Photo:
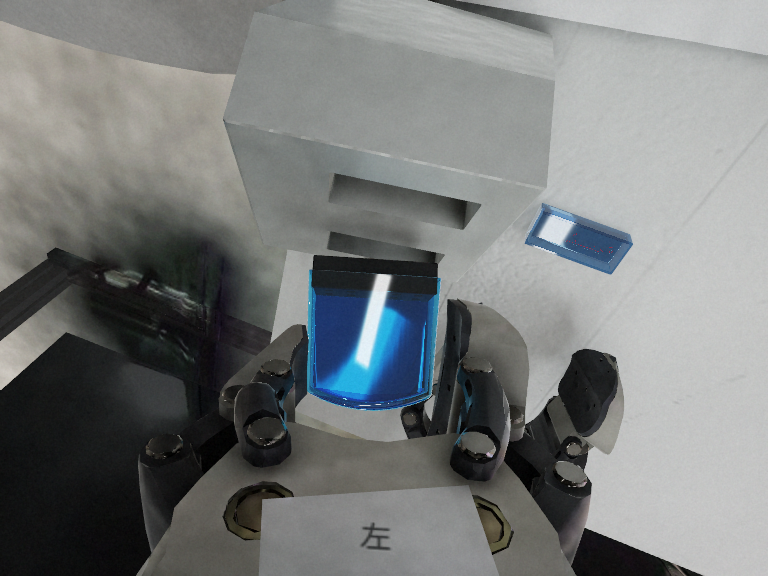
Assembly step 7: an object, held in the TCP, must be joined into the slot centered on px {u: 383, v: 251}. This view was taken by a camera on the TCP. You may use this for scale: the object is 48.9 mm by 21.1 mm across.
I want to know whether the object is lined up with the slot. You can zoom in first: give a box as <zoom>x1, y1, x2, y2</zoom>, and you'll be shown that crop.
<zoom>200, 140, 600, 540</zoom>
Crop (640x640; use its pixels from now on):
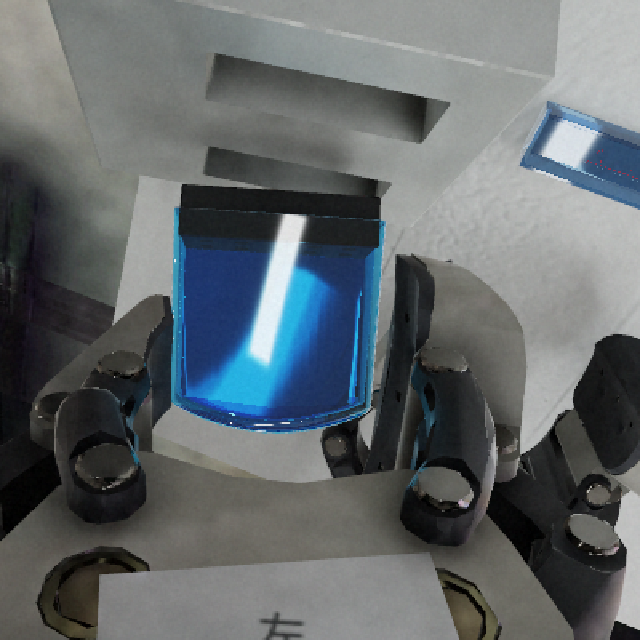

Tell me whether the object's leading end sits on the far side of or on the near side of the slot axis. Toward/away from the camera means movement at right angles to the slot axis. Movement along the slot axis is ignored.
Near side

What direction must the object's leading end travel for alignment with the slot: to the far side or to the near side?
Far side

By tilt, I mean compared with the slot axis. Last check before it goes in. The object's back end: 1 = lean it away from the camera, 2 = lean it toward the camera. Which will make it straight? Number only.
2

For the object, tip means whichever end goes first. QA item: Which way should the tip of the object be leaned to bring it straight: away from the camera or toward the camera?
The tip should be leaned 5° away from the camera.

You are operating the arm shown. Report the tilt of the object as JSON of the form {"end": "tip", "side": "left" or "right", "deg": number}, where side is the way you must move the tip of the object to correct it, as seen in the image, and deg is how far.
{"end": "tip", "side": "right", "deg": 7}

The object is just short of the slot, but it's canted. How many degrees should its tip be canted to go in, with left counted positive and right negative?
-7°
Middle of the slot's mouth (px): [293, 178]
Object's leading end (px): [280, 197]
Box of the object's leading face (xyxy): [181, 181, 381, 211]
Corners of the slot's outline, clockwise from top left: [203, 145], [392, 183], [374, 208], [202, 174]
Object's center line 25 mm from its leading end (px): [274, 299]
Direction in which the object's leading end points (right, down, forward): [0.05, -0.98, 0.19]
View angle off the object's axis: 76 degrees
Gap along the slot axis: 13 mm
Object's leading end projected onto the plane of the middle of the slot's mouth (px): [288, 147]
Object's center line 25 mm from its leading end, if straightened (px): [262, 296]
